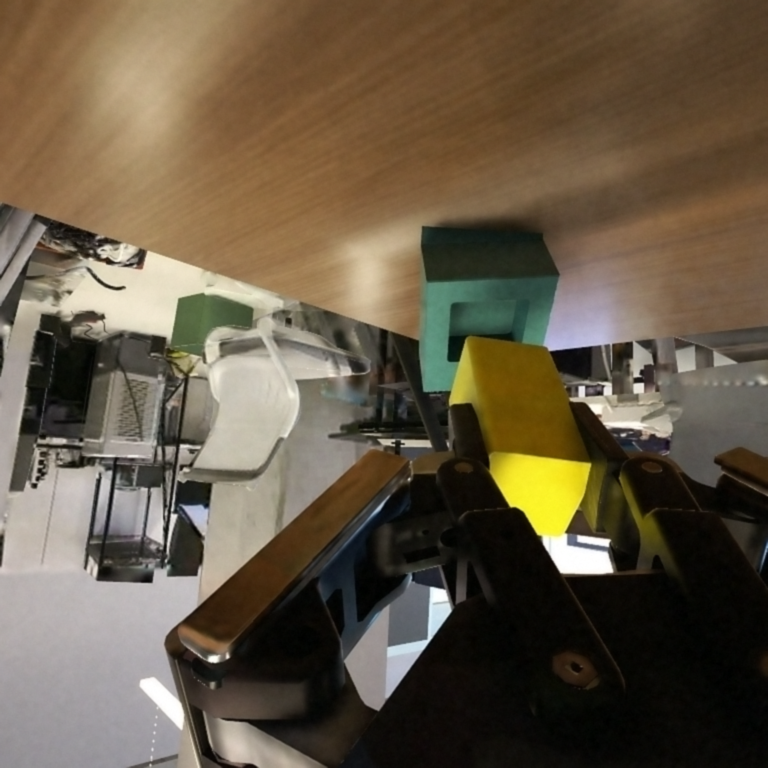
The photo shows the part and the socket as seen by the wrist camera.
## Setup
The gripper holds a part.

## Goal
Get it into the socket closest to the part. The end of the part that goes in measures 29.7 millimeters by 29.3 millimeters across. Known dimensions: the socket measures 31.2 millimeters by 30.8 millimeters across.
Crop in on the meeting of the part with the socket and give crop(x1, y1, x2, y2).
crop(280, 190, 650, 560)
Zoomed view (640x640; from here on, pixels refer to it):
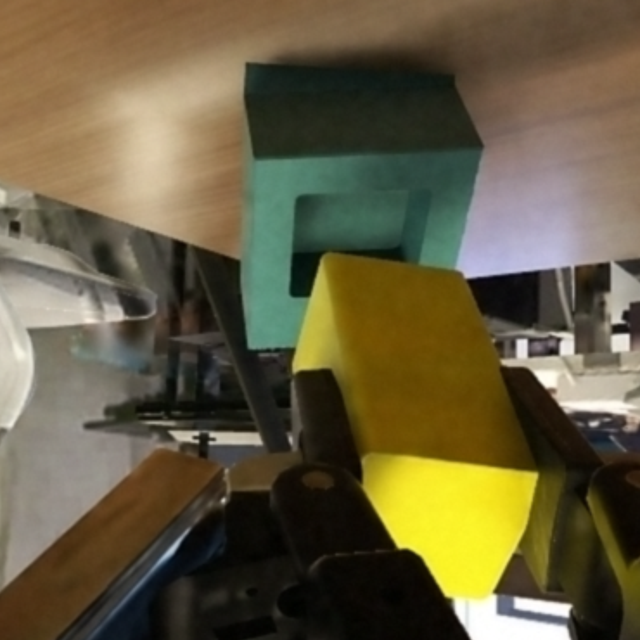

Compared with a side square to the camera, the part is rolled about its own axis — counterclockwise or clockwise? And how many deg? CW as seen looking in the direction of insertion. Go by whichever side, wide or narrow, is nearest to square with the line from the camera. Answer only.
clockwise, 28°
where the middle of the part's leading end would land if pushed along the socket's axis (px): (351,231)
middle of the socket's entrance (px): (357,246)

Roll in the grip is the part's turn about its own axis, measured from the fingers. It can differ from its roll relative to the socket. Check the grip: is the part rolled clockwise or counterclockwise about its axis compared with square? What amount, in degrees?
clockwise, 10°

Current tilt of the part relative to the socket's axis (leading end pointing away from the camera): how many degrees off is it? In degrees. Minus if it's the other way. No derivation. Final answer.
+10

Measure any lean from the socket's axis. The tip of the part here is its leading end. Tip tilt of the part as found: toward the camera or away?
As found, the tip is tilted 10° away from the camera.
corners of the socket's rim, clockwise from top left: (295,194), (433,188), (413,292), (288,298)
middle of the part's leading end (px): (374,320)
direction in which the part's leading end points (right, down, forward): [0.02, -0.57, 0.82]

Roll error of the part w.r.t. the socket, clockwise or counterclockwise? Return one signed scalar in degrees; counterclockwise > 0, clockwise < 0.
-11

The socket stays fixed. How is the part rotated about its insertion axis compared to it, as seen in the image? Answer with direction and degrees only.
clockwise 11 degrees

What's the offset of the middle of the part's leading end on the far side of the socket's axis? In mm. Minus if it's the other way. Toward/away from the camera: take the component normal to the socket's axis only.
-4.9

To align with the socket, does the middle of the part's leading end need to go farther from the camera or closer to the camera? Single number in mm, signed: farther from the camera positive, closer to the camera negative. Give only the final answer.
+4.9
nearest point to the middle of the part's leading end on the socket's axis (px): (381,336)
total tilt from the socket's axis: 10°
